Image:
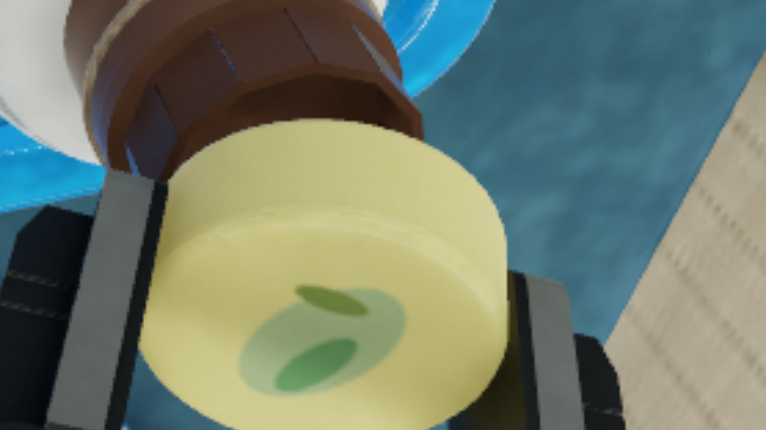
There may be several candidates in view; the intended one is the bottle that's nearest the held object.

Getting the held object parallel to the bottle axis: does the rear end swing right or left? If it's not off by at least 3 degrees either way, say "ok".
right

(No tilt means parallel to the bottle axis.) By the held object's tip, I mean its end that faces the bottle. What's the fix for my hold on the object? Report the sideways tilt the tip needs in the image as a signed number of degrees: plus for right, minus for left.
-24.4°

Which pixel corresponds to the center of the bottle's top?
(294, 183)

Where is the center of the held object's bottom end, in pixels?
(330, 241)

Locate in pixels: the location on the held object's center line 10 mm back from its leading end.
(323, 309)

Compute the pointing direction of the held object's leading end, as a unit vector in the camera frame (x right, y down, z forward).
[0.00, -0.71, 0.70]

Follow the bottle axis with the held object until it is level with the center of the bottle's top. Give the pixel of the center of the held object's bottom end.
(297, 182)

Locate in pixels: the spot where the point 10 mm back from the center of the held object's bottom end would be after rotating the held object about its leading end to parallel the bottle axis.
(362, 300)
